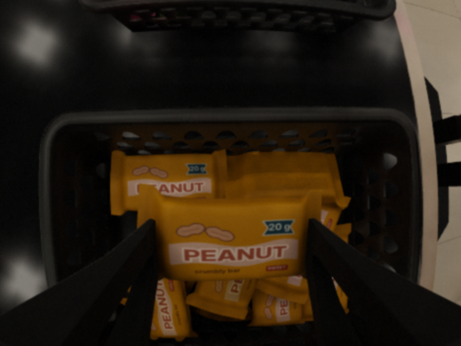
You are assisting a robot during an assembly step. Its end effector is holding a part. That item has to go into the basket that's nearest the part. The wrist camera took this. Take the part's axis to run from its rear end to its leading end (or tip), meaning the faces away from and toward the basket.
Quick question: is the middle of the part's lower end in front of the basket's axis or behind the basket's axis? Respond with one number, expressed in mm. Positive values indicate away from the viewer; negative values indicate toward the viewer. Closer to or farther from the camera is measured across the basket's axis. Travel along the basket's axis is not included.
-22.1
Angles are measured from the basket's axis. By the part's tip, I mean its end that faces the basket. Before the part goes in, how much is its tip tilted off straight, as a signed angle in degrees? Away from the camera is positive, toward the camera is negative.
-13°
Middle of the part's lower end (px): [231, 234]
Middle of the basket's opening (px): [240, 277]
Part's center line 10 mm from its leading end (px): [233, 245]
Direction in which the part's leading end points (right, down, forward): [-0.07, -0.07, 0.99]
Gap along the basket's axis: 6.2 mm
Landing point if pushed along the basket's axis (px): [231, 231]
